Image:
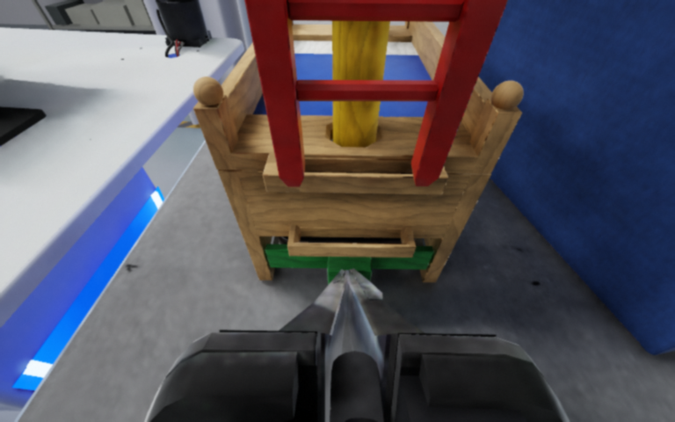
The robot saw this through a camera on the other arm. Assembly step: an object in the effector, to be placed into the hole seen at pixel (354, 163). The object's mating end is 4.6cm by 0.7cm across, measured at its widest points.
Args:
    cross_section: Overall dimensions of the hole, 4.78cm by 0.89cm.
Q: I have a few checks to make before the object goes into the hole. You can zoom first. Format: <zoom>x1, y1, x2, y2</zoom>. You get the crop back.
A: <zoom>170, 0, 520, 350</zoom>
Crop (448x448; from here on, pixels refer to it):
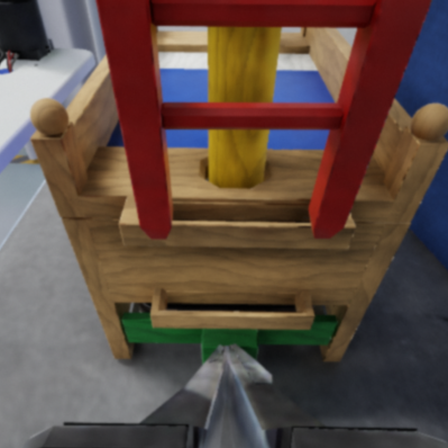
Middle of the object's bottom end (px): (240, 234)
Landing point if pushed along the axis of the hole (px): (239, 242)
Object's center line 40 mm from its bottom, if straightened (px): (255, 43)
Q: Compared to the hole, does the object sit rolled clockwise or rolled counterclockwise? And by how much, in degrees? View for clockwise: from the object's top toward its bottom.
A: Counterclockwise, 2°
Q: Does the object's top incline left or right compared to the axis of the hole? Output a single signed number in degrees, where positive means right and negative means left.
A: 1
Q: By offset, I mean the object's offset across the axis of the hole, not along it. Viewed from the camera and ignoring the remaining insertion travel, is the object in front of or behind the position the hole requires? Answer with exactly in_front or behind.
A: in_front
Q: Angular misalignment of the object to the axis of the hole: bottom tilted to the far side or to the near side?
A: Far side
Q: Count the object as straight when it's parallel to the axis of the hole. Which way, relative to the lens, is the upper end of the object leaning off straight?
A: Toward the lens
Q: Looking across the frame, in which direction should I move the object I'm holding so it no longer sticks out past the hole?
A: To the left.
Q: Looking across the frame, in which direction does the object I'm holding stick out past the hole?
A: To the right.
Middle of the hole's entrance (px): (236, 208)
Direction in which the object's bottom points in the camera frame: [-0.01, 0.65, 0.76]
